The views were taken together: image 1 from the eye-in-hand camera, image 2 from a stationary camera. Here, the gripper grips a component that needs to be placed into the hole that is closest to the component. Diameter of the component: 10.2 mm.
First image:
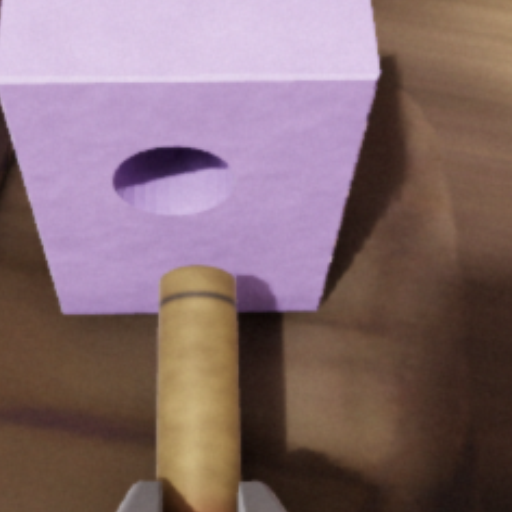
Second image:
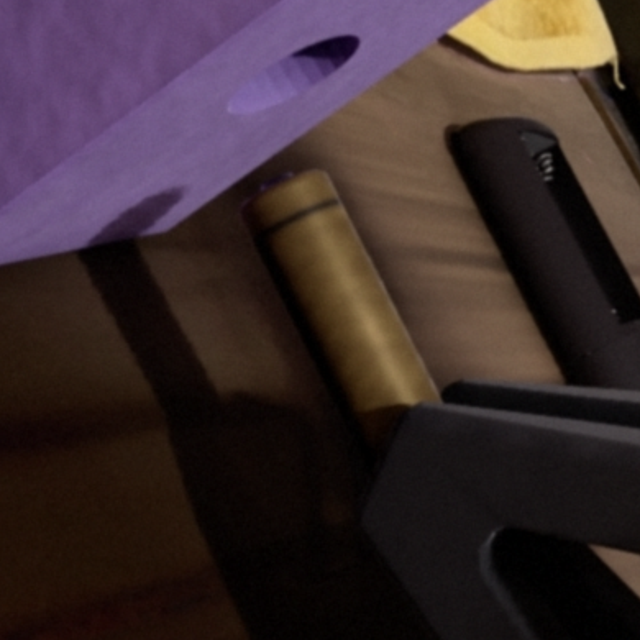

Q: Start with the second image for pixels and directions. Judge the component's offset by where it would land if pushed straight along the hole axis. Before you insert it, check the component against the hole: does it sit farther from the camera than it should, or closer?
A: Farther
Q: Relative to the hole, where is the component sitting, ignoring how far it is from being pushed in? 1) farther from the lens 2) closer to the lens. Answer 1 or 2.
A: 1
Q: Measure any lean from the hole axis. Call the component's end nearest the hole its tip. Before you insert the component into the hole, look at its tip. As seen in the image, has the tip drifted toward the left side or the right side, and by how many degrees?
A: The right side, 4 degrees
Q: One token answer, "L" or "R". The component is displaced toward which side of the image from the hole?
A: L
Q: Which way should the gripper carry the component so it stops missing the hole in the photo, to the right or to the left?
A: It should carry it to the right.
